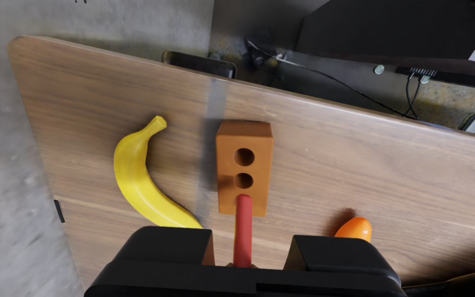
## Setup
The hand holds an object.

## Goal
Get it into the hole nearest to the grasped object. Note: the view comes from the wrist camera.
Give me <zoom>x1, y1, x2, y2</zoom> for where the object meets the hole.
<zoom>190, 150, 320, 280</zoom>
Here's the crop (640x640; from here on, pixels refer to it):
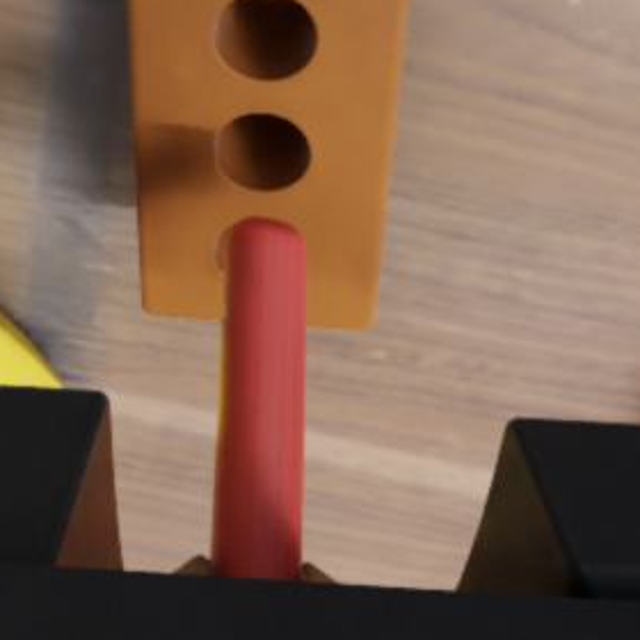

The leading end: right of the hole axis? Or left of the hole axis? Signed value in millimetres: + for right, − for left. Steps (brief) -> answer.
Leading end at [266, 225], hole at [261, 153]
Gap along the axis ≈ 22.0 mm
Pushed straight in, it lands at [272, 154]
Its miss has a component of 10.8 px right
Scale that way ≈ 4.82 px/mm
Offset = 10.8 / 4.82 = 2.2 mm
Final answer: +2.2

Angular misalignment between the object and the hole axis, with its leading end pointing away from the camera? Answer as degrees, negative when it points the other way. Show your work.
Leading end at [266, 225]
50 mm back along its center line: [232, 518]
If it were straight, that would be at [247, 463]
The difference has a component of 75.1 px away from the camera
At about 4.45 px/mm, that's 75.1 / 4.45 = 16.9 mm
Its rear end leans asin(16.9 / 50) = 20° that way, so its leading end points towards the camera
Final answer: -20

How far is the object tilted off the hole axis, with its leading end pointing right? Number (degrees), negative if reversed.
+2

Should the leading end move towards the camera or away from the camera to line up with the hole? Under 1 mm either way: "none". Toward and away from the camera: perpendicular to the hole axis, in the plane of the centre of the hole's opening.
none
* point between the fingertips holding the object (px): [247, 585]
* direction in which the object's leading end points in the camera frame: [0.13, -0.72, 0.68]
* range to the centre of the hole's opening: 20.1 cm
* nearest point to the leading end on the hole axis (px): [254, 224]
